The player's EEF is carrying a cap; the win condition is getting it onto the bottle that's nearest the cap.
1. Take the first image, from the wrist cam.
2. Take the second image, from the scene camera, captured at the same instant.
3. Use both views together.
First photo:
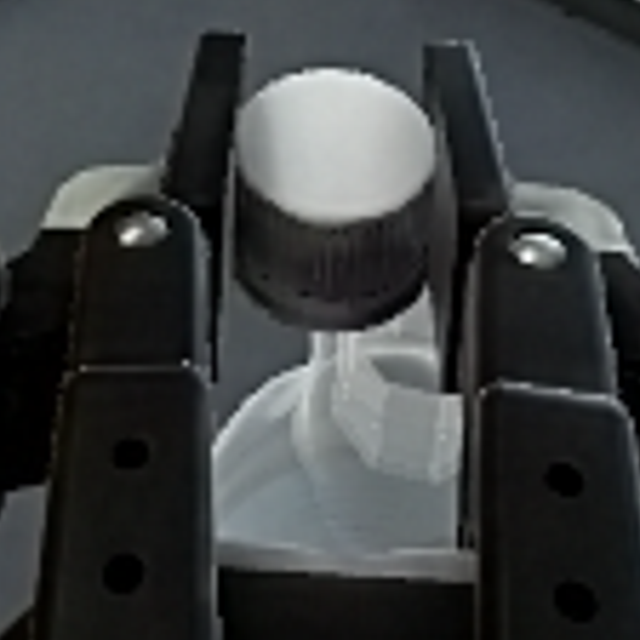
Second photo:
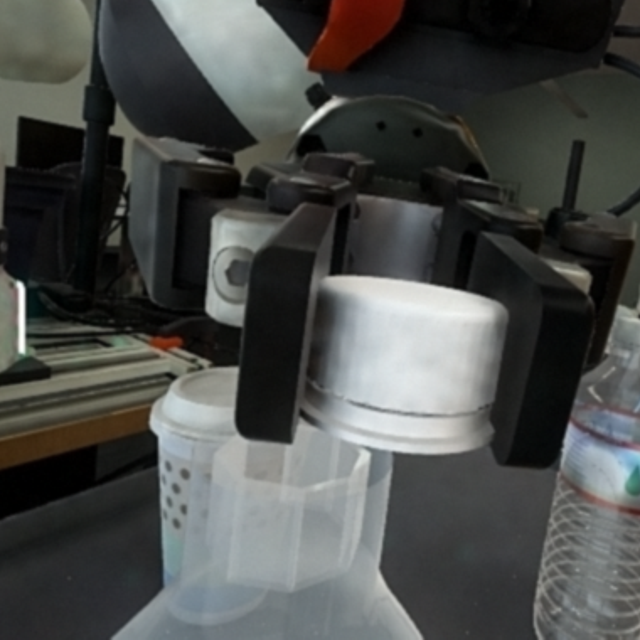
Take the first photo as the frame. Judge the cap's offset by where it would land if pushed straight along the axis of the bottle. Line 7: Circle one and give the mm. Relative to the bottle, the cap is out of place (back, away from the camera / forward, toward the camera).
Back, away from the camera, 2.4 mm
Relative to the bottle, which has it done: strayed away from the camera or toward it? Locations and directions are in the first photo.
away
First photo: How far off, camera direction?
2.4 mm too far from the camera.
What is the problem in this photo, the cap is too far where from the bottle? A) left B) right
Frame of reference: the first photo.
A
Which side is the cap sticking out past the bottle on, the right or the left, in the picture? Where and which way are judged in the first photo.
left
